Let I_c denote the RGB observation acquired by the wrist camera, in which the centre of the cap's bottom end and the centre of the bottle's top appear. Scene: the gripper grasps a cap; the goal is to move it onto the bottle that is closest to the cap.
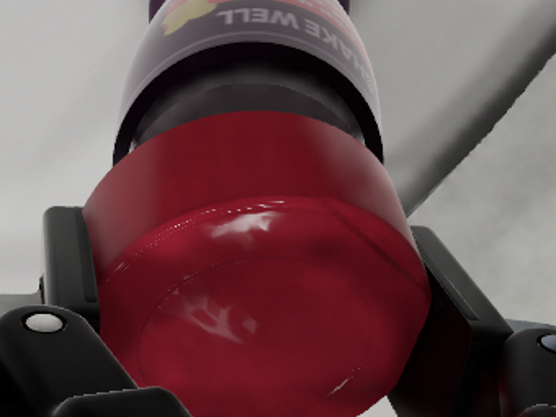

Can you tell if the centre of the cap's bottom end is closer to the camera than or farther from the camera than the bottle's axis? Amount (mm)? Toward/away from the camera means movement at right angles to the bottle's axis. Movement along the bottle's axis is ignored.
closer, 2.7 mm
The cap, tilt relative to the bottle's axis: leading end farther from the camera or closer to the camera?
closer
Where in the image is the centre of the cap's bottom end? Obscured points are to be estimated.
(234, 249)
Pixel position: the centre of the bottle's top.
(244, 203)
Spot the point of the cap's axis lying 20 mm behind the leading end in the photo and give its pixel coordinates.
(252, 341)
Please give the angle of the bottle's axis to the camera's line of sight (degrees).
26°
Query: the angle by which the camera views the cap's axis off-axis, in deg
41°
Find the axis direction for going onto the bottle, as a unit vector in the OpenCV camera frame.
[0.14, -0.58, 0.80]
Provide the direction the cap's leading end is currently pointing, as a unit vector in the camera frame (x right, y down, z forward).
[-0.02, -0.73, 0.68]
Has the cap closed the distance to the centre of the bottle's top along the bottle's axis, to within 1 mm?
no
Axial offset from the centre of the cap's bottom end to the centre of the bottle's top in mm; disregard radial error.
21.2 mm
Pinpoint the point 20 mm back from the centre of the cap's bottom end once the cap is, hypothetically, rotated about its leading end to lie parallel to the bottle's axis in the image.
(232, 319)
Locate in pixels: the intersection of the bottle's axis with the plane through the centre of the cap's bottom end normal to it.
(243, 265)
